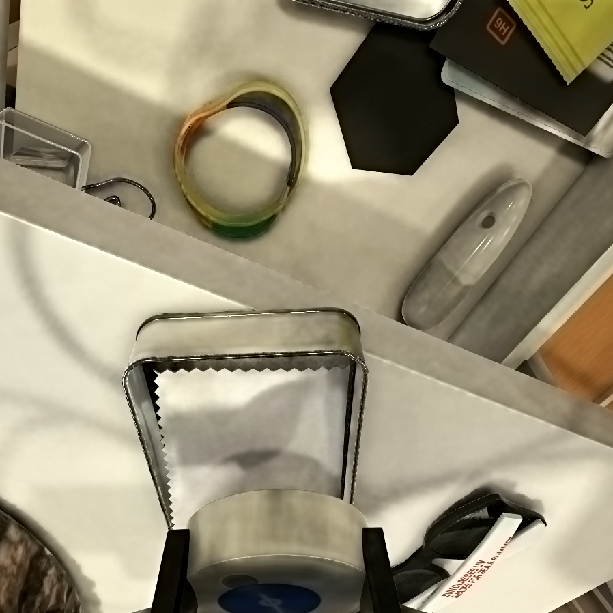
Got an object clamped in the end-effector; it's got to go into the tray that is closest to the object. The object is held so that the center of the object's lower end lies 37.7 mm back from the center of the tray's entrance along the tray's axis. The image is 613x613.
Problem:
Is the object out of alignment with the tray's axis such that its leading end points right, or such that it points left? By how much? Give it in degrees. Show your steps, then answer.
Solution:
Leading end at (276,534)
20 mm back along its center line: (277,598)
If it were straight, that would be at (276,594)
The difference has a component of 1.4 px right
At about 3.52 px/mm, that's 1.4 / 3.52 = 0.4 mm
Its rear end leans asin(0.4 / 20) = 1° that way, so its leading end points left
So: left, 1°
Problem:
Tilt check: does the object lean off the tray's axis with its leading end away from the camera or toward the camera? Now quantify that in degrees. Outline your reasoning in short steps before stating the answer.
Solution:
If it were straight, the object would be seen about 56° from end-on
It's seen about 63° from end-on
Its rear end leans 63 - 56 = 7° away from the camera, so its leading end points toward the camera
So: toward, 7°
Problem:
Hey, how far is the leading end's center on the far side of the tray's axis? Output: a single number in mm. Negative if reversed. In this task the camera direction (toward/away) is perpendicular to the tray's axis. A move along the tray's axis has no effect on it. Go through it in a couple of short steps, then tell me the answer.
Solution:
Leading end at (276,534), tray at (255,504)
Gap along the axis ≈ 37.7 mm
Pushed straight in, it lands at (276,446)
Its miss has a component of 57.9 px toward the camera
Scale that way ≈ 1.66 px/mm
Offset = 57.9 / 1.66 = 34.9 mm
So: -34.9
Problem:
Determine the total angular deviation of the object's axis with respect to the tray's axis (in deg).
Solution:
6°
